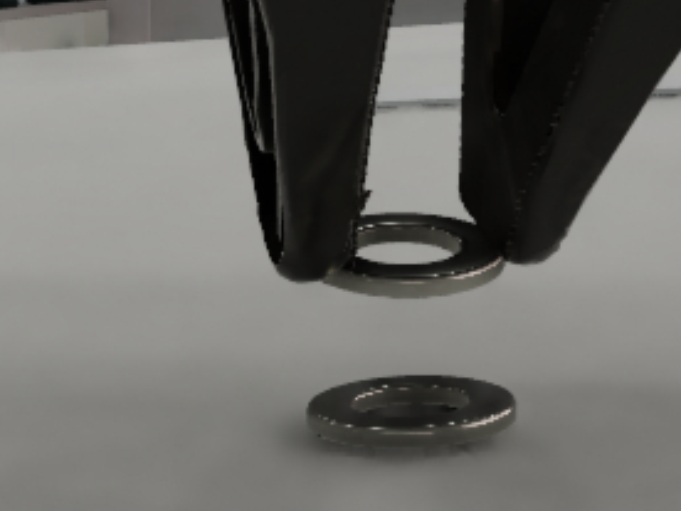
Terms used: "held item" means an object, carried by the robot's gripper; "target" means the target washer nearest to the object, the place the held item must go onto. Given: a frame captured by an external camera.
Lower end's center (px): (402, 261)
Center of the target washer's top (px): (409, 398)
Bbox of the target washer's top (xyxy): [305, 372, 516, 427]
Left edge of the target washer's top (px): (305, 402)
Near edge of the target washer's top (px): (411, 427)
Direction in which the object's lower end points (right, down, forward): [0.04, 0.92, 0.39]
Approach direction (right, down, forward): [0.08, 0.97, 0.22]
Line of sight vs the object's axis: 70°
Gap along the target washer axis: 12 mm
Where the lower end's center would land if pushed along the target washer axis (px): (407, 375)
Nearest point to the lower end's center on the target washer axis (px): (404, 278)

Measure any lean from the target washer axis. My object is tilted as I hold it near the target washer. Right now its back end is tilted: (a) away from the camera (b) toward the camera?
b

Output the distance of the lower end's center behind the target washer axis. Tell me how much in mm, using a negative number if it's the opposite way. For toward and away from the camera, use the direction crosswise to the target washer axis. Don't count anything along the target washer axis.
9

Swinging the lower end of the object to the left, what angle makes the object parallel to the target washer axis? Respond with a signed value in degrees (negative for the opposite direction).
-4

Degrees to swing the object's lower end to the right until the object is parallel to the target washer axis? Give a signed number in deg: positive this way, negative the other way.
4
